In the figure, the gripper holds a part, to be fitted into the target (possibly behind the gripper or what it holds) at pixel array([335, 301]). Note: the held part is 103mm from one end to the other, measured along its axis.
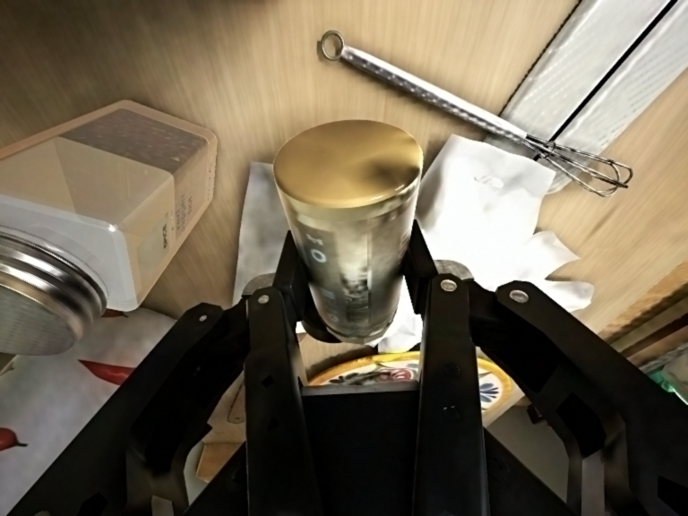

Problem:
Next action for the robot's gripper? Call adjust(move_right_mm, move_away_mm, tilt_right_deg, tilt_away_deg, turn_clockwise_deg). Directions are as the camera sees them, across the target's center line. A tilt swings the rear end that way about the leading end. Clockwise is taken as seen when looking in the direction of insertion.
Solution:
adjust(-14.6, 16.5, 4, 13, 0)
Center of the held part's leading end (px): (357, 308)
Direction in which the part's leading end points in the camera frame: [0.08, 0.62, 0.78]
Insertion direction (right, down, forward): [0.01, 0.78, 0.62]
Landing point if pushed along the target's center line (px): (357, 320)
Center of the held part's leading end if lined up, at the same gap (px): (334, 289)
